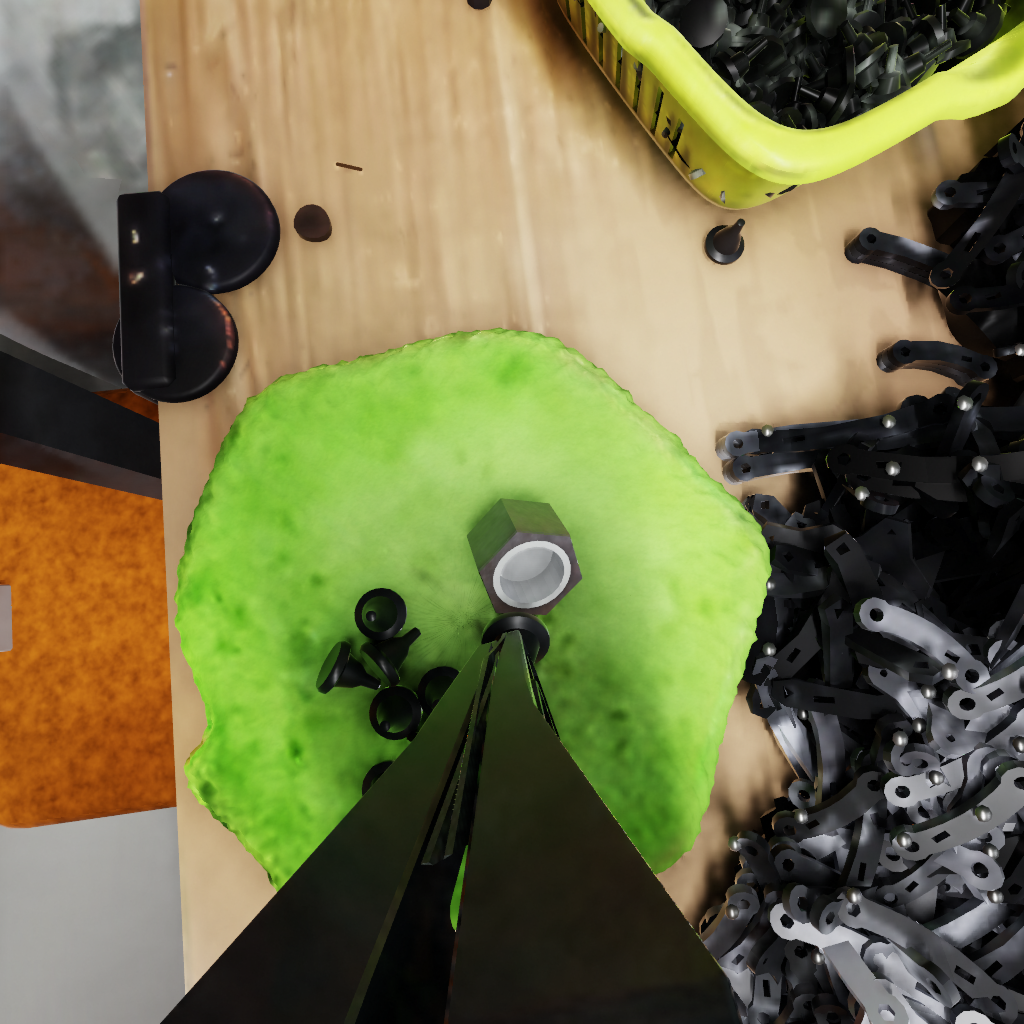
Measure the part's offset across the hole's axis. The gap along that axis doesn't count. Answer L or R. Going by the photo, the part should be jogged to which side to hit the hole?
R
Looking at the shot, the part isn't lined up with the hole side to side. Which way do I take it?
Right
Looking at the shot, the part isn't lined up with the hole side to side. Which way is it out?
Left
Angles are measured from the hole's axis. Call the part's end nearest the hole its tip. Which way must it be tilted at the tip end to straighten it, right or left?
left
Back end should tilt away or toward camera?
away
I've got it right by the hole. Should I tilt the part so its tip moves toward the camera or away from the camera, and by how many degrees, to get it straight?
Tip toward the camera, 4°
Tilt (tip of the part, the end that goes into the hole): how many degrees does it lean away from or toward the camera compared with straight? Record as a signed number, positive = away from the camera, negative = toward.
4°
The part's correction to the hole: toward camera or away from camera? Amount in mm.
Toward camera, 1.0 mm.
